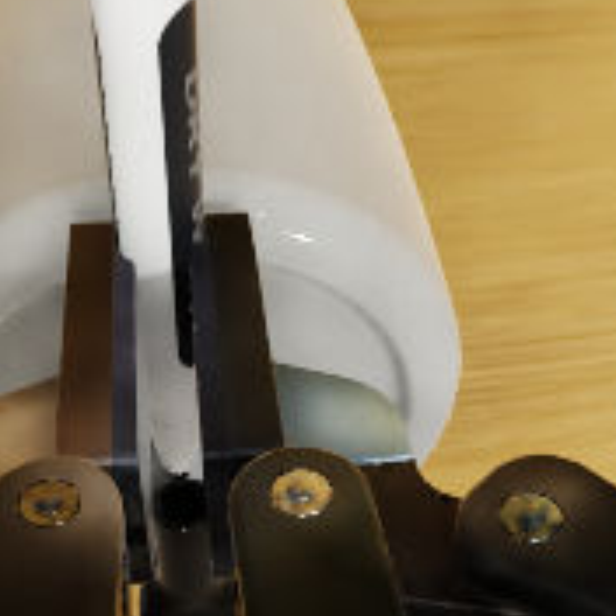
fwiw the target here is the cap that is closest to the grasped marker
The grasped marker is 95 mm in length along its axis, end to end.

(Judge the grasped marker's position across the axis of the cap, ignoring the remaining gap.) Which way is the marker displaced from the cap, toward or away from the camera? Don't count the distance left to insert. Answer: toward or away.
away
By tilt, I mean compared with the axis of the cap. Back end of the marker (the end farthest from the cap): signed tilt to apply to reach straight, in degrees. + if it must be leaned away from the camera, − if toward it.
2°
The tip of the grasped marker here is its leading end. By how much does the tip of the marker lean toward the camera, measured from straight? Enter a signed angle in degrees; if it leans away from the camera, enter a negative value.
-2°
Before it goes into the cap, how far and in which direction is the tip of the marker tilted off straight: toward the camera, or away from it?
2° away from the camera
